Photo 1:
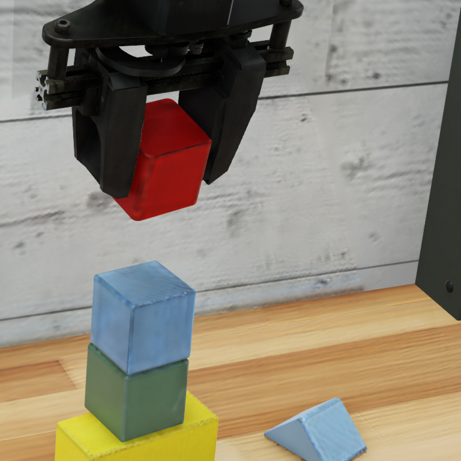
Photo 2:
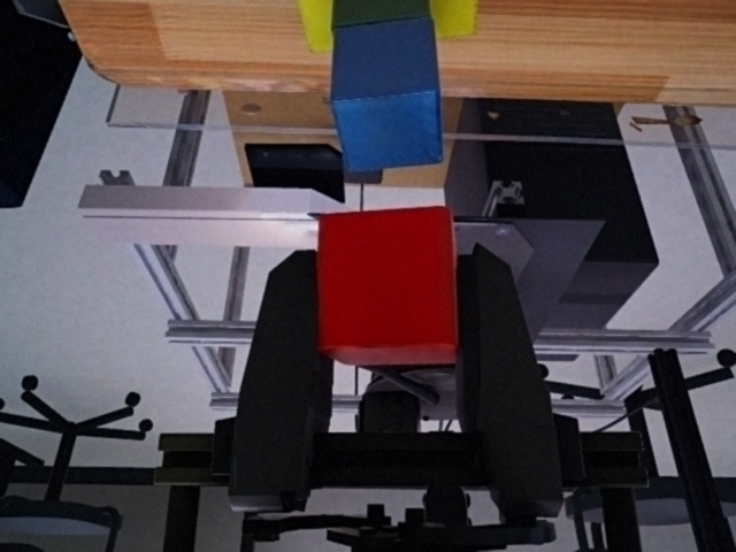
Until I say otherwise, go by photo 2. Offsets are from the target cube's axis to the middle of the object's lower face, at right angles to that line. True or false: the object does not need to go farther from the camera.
False

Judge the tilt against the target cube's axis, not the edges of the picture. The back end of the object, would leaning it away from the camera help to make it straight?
No

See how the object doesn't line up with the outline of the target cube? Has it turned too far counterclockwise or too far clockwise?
counterclockwise

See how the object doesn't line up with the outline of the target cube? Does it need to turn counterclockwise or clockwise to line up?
clockwise

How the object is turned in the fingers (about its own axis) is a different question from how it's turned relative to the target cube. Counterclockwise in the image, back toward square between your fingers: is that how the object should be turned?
No
